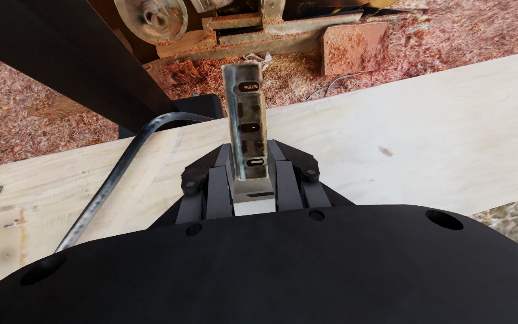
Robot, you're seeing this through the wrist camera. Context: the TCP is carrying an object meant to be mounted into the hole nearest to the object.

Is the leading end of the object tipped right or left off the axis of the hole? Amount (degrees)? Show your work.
Leading end at [252, 178]
50 mm back along its center line: [246, 114]
If it were straight, that would be at [245, 114]
The difference has a component of 0.7 px right
At about 1.42 px/mm, that's 0.7 / 1.42 = 0.5 mm
Its rear end leans asin(0.5 / 50) = 1° that way, so its leading end points left
Answer: left, 1°
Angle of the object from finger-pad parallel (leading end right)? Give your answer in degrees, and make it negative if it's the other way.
0
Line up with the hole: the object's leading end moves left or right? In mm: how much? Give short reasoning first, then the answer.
Leading end at [252, 178], hole at [262, 194]
Gap along the axis ≈ 16.6 mm
Pushed straight in, it lands at [254, 196]
Its miss has a component of 8.2 px left
Scale that way ≈ 1.17 px/mm
Offset = 8.2 / 1.17 = 7.0 mm
Answer: right, 7.0 mm
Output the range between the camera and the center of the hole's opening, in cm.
13.4 cm
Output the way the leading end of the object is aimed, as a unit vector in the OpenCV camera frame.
[0.07, 0.95, 0.31]
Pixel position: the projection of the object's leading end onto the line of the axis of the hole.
[260, 176]
